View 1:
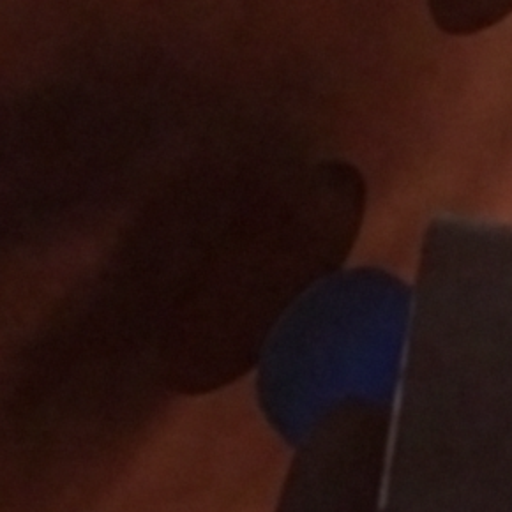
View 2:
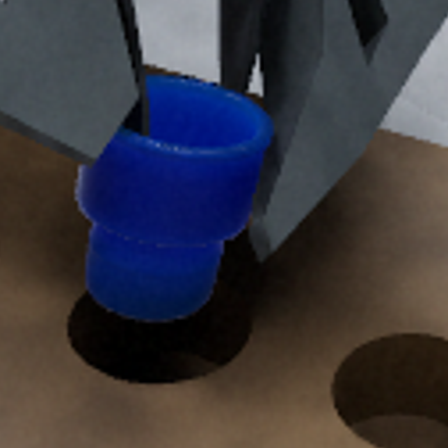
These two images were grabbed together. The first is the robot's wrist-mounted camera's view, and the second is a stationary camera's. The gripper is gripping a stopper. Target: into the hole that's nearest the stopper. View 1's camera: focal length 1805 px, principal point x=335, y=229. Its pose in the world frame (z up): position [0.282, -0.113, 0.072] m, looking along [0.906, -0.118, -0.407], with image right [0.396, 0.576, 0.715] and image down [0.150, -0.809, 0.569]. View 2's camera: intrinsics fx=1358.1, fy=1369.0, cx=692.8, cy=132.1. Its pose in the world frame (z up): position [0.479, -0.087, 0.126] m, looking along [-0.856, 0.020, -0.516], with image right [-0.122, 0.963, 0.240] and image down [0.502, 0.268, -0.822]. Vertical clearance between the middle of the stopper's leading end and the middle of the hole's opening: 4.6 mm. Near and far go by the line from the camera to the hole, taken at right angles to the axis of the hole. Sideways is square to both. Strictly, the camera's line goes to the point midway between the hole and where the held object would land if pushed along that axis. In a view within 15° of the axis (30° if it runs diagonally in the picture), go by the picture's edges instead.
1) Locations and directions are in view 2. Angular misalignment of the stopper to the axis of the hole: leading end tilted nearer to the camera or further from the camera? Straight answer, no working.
nearer

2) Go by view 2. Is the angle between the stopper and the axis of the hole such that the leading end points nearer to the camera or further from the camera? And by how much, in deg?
nearer, 9°

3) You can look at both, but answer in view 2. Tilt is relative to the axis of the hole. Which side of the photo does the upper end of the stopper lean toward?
The right.

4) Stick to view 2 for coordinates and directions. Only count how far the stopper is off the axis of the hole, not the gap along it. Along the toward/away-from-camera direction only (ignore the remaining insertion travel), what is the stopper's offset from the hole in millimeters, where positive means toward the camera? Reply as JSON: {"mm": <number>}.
{"mm": 1.0}

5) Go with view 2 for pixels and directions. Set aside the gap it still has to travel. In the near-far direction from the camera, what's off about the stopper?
It's too near the camera.
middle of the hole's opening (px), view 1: x=266, y=280
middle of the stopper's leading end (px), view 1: x=322, y=341
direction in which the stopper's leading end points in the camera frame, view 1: [-0.65, -0.49, 0.58]
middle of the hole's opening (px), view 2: x=161, y=322
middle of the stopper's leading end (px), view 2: x=147, y=293
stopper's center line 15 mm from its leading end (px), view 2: x=174, y=156
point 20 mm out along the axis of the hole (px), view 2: x=169, y=159
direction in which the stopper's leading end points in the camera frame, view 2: [-0.30, 0.89, 0.34]
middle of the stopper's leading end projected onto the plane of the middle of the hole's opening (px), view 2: x=145, y=329
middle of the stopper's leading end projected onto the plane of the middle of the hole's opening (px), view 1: x=267, y=296

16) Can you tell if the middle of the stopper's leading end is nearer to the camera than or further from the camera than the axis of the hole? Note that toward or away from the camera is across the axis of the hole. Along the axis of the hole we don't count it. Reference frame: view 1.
further

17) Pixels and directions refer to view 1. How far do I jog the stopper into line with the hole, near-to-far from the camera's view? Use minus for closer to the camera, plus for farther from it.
-1.6 mm
